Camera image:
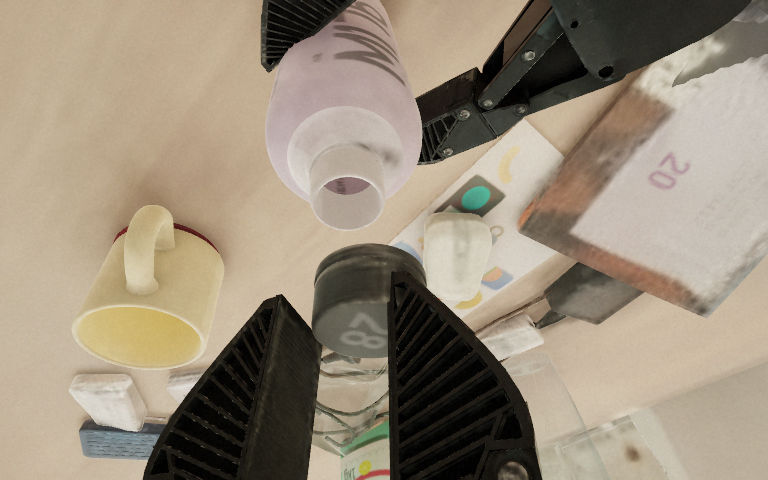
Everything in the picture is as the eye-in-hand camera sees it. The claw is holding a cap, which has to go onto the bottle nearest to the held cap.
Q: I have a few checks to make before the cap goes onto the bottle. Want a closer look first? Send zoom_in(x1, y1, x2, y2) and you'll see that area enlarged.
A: zoom_in(270, 160, 510, 400)
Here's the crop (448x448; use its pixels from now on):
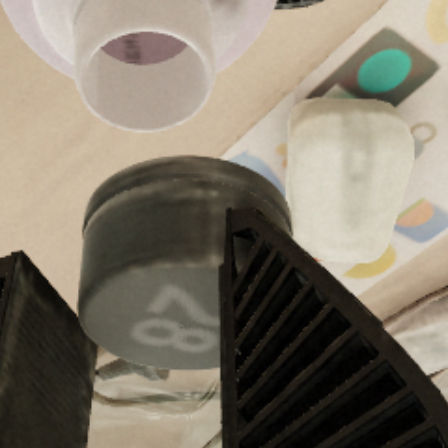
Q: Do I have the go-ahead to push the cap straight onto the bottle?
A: Not yet. Swing the cap's rear end 5 degrees right and 4 degrees to the near side, pivoting on its leading end. Shift the cap 5.3 mm left and 2.3 mm to the near side. Then slide it straight on.
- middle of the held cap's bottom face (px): (188, 221)
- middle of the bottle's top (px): (146, 82)
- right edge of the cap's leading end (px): (291, 221)
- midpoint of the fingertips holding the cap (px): (188, 266)
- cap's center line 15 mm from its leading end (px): (186, 310)
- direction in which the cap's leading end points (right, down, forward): [-0.01, -0.74, 0.67]
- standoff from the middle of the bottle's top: 31.0 mm
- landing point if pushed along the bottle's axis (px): (176, 90)
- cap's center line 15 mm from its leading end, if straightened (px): (195, 305)
